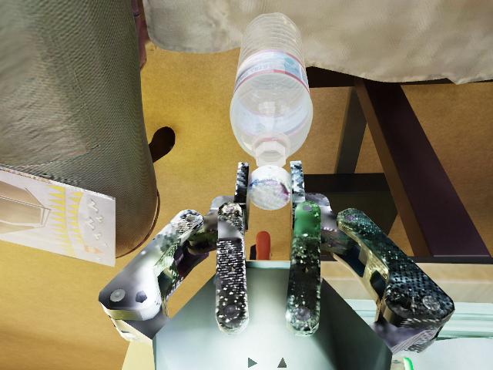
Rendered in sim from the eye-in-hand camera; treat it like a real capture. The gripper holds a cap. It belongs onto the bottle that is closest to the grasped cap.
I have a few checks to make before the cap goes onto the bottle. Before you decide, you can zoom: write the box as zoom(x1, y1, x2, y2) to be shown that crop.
zoom(200, 110, 330, 240)
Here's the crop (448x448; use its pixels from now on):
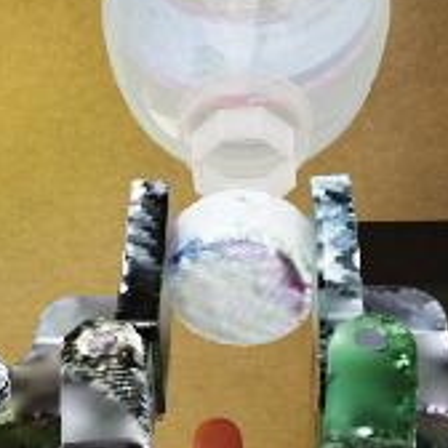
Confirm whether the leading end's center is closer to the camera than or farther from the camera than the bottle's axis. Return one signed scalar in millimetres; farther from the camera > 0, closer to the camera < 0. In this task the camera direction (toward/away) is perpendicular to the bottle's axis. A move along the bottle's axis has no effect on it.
-6.0
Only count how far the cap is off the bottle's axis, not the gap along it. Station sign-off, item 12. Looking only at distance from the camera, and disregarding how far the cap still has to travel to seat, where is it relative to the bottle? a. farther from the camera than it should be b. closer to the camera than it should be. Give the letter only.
b
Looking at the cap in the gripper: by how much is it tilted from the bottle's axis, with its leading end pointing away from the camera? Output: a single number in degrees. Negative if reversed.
10
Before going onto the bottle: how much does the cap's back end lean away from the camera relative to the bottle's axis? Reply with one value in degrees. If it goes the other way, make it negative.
-10
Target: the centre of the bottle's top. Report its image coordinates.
[243, 172]
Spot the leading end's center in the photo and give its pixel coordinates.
[242, 252]
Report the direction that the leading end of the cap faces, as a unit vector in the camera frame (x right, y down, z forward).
[0.07, -0.60, 0.79]
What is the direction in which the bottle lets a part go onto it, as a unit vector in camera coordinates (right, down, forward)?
[0.05, -0.73, 0.68]
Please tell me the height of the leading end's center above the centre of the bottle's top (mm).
27.4 mm
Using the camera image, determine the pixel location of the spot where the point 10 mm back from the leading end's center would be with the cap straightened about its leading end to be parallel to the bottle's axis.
[242, 295]
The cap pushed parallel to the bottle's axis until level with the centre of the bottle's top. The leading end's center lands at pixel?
[242, 149]
